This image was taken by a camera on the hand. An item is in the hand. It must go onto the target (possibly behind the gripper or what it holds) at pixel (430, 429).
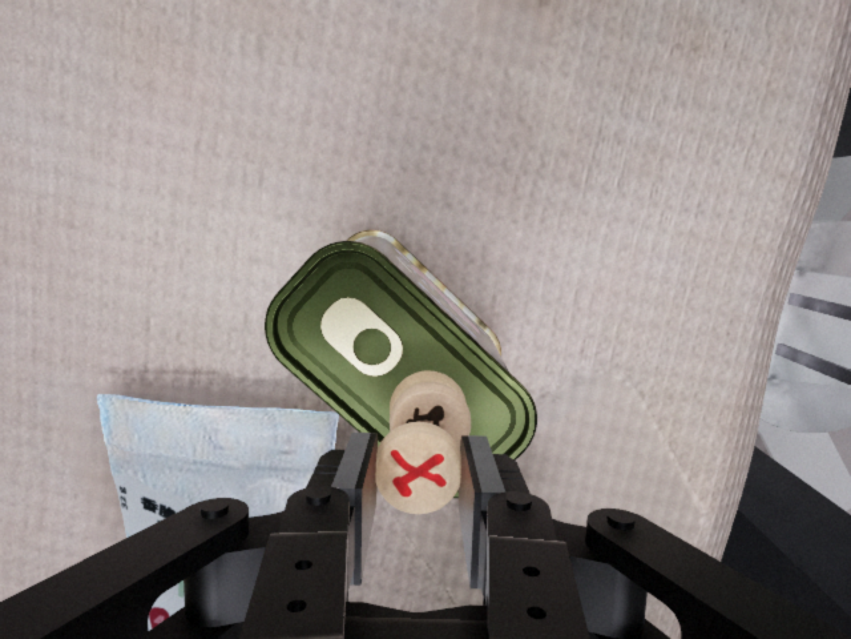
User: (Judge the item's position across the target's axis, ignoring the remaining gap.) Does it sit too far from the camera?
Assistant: Yes.

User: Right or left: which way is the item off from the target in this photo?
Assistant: It's off to the left.

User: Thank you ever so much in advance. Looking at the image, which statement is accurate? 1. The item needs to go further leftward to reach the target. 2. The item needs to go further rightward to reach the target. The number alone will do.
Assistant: 2
